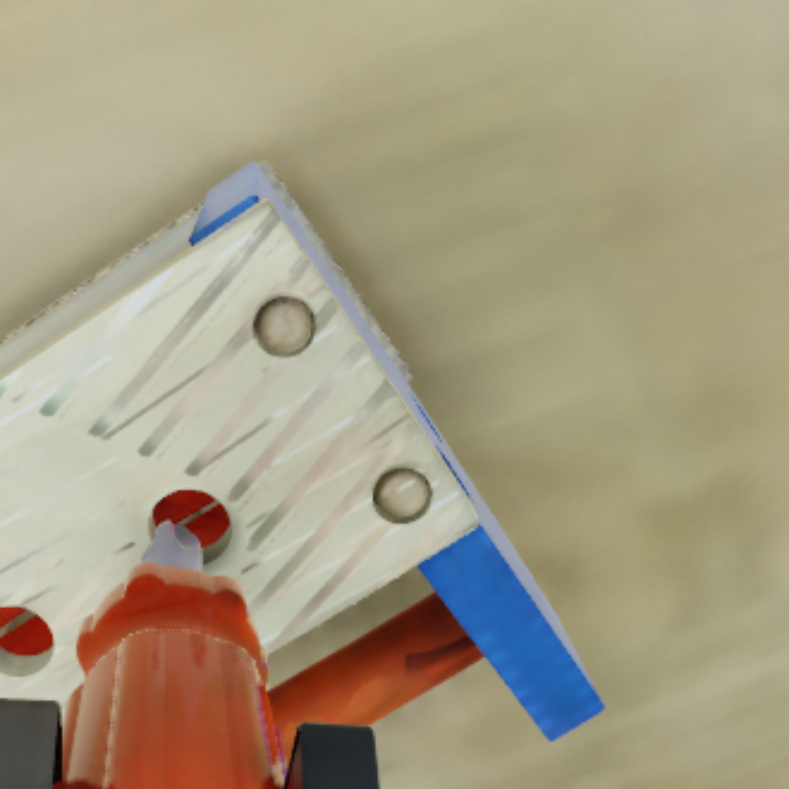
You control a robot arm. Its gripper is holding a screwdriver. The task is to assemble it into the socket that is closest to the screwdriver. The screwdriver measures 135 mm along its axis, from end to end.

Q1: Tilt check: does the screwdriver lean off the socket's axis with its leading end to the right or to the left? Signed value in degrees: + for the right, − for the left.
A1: -3
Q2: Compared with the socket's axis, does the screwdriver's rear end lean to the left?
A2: no
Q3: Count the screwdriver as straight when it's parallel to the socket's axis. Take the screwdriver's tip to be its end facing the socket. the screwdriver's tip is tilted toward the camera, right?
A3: no
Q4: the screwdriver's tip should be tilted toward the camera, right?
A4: yes
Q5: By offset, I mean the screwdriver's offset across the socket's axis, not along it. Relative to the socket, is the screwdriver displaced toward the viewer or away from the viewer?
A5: Away from the viewer
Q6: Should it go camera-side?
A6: Yes.
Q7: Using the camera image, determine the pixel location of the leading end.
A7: (171, 533)
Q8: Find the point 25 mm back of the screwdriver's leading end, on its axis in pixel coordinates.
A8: (172, 576)
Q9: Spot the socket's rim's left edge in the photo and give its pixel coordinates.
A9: (148, 521)
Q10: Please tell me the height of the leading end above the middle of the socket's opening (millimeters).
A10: 1.7
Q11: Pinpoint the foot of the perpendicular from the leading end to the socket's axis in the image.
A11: (188, 531)
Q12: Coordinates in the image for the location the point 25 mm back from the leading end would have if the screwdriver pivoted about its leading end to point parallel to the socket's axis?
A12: (161, 587)
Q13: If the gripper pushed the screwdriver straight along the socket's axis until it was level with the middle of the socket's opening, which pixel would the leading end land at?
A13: (171, 529)
